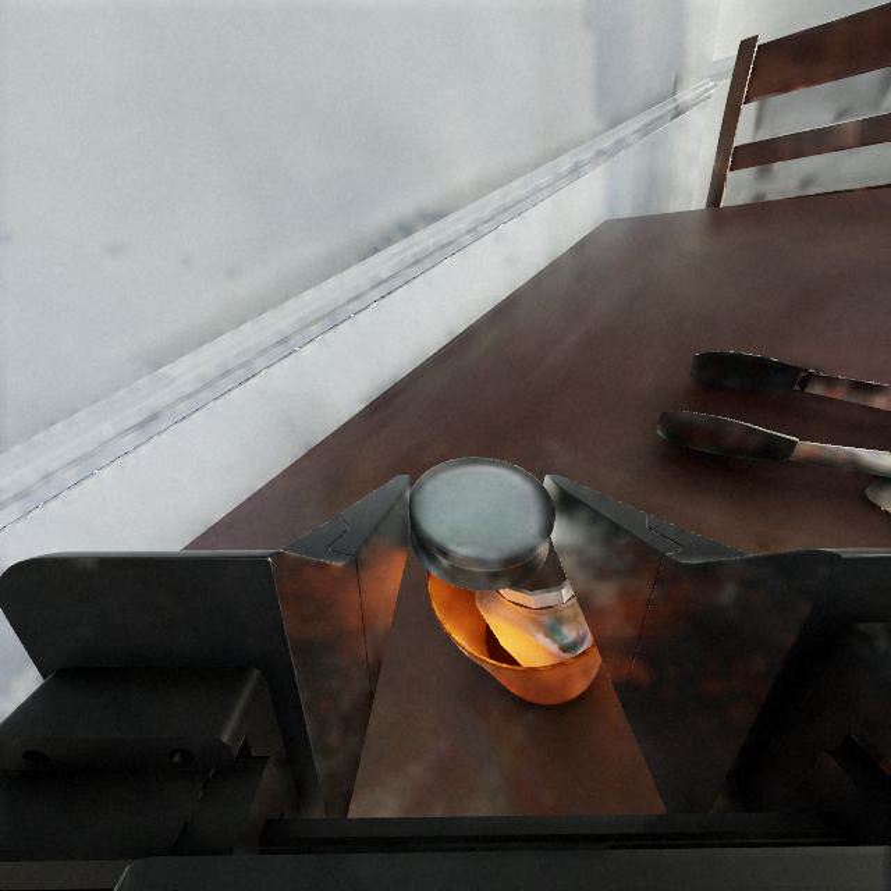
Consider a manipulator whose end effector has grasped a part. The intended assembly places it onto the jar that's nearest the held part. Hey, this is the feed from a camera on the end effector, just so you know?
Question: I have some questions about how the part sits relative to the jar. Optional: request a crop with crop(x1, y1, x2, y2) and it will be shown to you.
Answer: crop(320, 380, 640, 700)
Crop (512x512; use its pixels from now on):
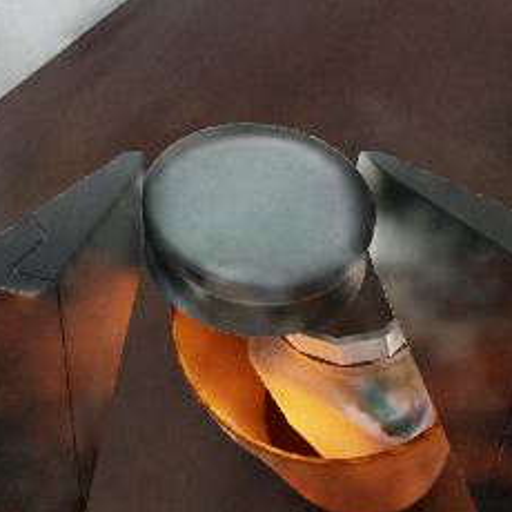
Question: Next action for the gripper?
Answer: Swing the part's tail end 17° left and 6° to the near side, pivoting on its leading end. Shift the part 15.2 mm right and 1.9 mm to the far side. Then guide it straight on.
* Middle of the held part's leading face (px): (252, 239)
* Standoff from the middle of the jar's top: 17.9 mm
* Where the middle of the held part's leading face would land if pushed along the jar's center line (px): (270, 286)
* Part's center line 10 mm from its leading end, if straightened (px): (241, 208)
